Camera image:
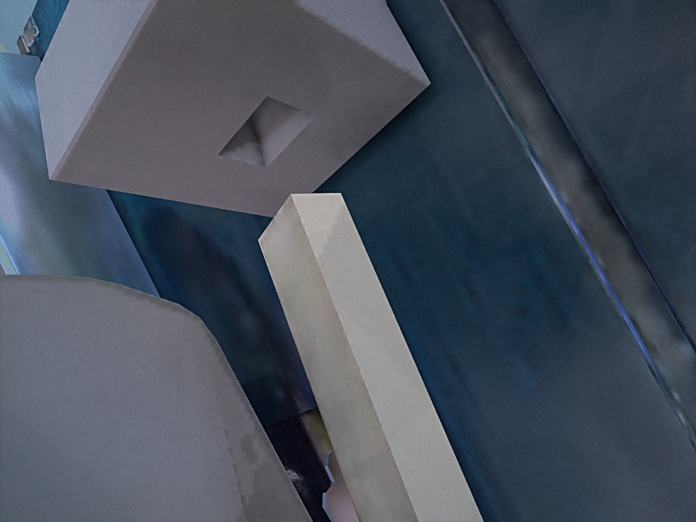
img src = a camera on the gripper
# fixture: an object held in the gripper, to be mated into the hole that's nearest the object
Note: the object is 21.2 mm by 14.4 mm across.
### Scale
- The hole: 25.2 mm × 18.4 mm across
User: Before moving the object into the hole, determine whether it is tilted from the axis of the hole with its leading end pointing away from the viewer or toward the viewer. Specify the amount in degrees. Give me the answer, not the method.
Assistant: toward, 1.3 degrees
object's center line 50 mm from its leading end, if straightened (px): (368, 406)
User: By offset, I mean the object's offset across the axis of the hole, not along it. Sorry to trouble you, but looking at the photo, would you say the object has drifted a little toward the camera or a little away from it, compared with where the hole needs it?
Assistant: toward
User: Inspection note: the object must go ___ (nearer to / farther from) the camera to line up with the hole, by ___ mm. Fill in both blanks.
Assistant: Farther from, 7 mm
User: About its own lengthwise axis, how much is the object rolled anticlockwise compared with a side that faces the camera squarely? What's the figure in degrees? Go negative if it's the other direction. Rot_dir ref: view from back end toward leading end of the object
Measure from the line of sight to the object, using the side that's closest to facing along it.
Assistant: -35.4
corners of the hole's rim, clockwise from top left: (267, 95), (316, 115), (266, 168), (217, 155)
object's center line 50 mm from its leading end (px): (372, 405)
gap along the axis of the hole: 0.033 m
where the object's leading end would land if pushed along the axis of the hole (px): (262, 119)
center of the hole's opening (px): (266, 135)
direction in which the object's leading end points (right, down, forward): [-0.36, -0.86, 0.35]
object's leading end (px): (298, 216)
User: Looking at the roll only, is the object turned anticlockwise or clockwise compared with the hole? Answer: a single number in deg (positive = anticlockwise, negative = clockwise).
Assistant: 15.2
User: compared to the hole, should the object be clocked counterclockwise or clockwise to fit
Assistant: clockwise
